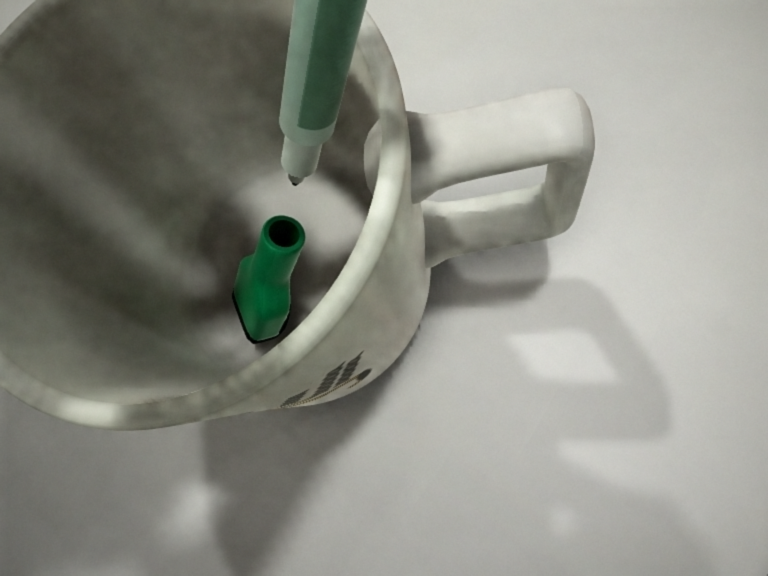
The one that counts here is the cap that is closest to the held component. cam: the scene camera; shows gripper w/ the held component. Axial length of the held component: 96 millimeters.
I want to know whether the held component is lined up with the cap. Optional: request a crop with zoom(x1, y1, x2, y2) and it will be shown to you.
zoom(180, 40, 390, 250)
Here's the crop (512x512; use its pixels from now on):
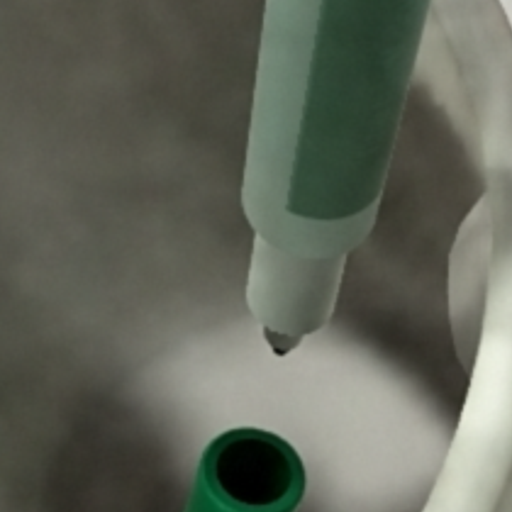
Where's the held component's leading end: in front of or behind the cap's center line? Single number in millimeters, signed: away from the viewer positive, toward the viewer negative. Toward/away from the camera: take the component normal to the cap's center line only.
-1
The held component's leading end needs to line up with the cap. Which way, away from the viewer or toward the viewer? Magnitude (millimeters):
away, 1 mm
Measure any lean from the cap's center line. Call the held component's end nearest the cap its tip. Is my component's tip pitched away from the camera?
Yes.
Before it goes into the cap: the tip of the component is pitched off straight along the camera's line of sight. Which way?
Away from the lens
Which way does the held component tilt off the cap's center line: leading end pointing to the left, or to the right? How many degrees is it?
right, 4°
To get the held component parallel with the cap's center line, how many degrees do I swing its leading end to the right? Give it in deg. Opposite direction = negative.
-4
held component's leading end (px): (279,352)
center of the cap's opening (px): (254,471)
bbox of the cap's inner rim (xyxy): [216, 438, 291, 505]
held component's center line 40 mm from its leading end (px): (344,30)
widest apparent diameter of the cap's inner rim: 77 px
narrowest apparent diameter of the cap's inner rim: 64 px
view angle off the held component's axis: 31°
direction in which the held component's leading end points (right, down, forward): [-0.21, 0.38, 0.90]
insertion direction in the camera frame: [-0.29, 0.43, 0.86]
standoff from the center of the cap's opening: 21 mm
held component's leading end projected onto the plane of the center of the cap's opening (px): (237,476)
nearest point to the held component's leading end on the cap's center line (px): (298,346)
